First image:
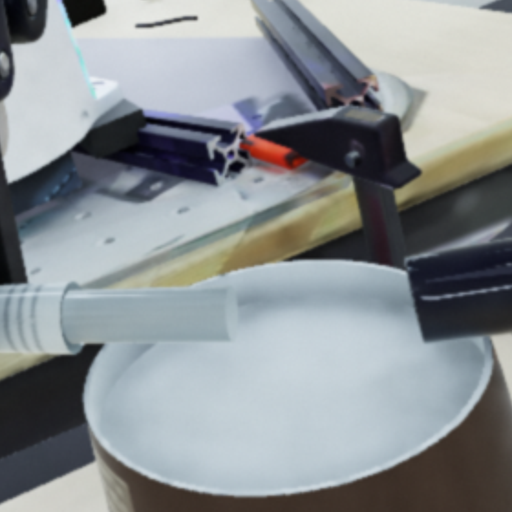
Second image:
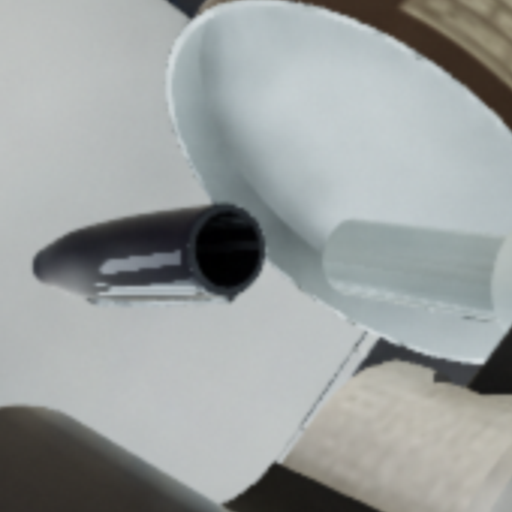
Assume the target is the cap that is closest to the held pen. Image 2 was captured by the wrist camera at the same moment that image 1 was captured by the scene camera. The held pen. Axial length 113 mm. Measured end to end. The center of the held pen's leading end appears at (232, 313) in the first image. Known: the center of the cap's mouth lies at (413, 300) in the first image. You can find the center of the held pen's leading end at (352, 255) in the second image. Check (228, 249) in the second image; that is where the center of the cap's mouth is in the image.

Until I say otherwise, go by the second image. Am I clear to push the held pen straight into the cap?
Not yet. Swing the held pen's rear end 8 degrees toward the top of the picture, pivoting on its leading end. Move the held pen 2 mm toward the top of the picture and 1 mm further from the camera. Then guide it straight in.
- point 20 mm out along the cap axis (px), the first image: (270, 322)
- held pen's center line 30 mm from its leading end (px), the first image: (55, 316)
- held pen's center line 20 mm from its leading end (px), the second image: (480, 274)
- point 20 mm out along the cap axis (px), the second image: (324, 240)
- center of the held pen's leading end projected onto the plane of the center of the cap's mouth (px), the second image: (225, 265)
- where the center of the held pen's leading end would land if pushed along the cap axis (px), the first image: (409, 285)

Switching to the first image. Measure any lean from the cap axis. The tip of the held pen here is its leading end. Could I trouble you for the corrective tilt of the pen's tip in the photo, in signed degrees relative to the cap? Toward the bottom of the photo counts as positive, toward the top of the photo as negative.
-8°

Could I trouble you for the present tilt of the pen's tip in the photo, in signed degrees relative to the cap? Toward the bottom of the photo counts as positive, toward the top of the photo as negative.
+8°
